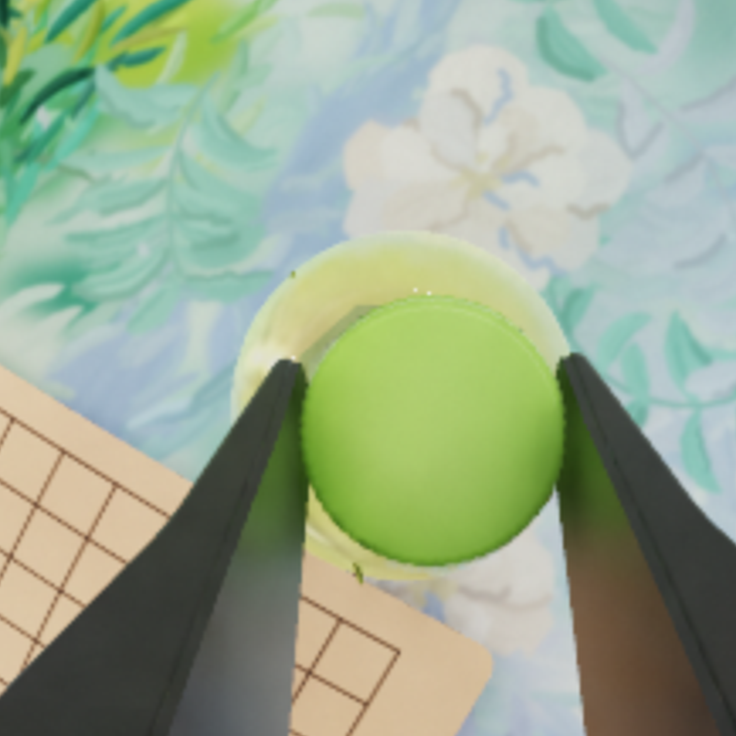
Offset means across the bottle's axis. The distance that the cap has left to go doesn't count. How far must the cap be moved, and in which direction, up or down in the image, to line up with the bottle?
3.1 mm up

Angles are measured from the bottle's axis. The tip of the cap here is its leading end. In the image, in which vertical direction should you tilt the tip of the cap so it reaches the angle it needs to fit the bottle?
Down

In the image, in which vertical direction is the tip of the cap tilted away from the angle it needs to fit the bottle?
Up

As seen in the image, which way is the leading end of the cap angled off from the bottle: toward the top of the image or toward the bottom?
top

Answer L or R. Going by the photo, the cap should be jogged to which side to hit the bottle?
L

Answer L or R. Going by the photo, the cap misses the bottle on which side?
R

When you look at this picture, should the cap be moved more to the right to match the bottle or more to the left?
left
